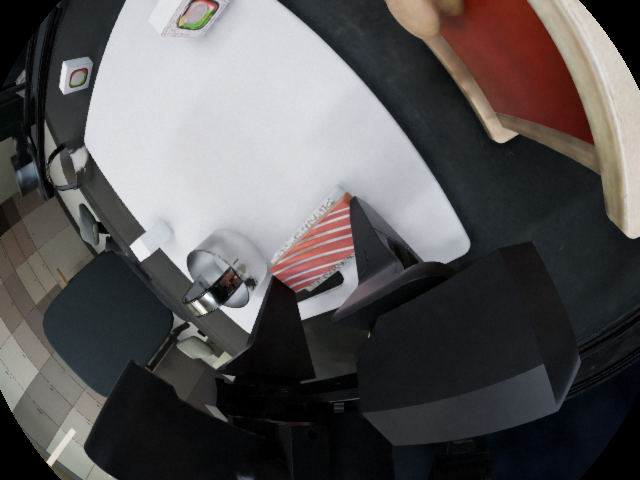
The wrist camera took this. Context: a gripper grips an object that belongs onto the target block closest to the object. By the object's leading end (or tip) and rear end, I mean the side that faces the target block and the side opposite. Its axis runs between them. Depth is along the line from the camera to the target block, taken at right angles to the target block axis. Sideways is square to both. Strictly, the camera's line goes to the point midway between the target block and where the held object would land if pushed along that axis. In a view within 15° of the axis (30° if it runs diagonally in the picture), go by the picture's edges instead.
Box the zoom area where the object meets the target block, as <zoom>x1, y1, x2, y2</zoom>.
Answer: <zoom>230, 120, 460, 350</zoom>
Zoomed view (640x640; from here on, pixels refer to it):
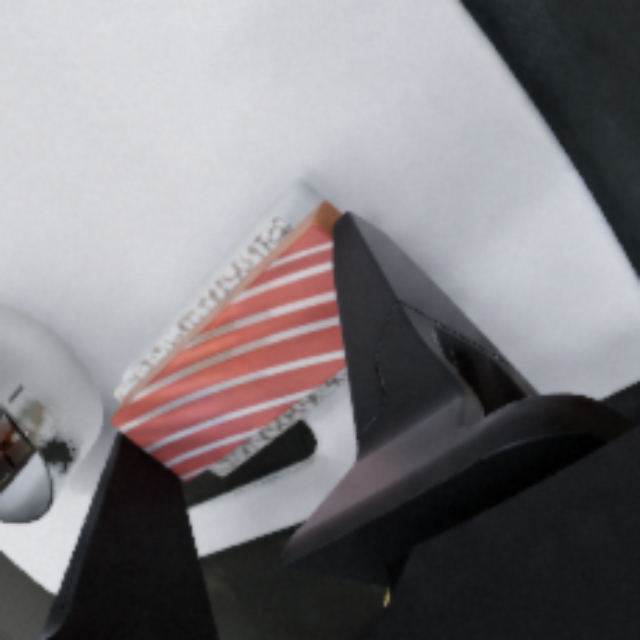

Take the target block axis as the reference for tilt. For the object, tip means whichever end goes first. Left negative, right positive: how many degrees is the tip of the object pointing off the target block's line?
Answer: -2°

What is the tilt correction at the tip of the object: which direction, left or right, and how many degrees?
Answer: Right, 2°

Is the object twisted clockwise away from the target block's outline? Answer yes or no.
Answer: Yes

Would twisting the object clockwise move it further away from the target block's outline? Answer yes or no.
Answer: Yes

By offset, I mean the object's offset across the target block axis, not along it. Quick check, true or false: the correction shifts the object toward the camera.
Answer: False

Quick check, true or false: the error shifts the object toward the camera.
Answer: True

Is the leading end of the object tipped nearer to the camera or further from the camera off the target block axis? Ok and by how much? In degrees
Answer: nearer, 1°

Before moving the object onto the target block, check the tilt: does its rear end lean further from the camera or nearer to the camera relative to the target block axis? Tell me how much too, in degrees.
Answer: further, 1°

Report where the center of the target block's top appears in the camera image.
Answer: [244, 367]

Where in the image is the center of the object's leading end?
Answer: [253, 345]

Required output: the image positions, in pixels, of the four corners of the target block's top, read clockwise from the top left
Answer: [275, 210], [414, 331], [221, 481], [109, 395]

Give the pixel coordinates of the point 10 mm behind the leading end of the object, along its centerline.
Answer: [241, 373]

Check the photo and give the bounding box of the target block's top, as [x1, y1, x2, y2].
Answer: [109, 210, 414, 481]

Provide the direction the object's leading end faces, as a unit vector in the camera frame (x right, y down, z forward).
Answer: [0.26, -0.57, 0.78]

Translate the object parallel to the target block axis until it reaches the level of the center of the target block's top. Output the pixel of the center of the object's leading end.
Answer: [257, 338]

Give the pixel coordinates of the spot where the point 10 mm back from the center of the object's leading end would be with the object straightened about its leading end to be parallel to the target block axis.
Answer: [240, 372]
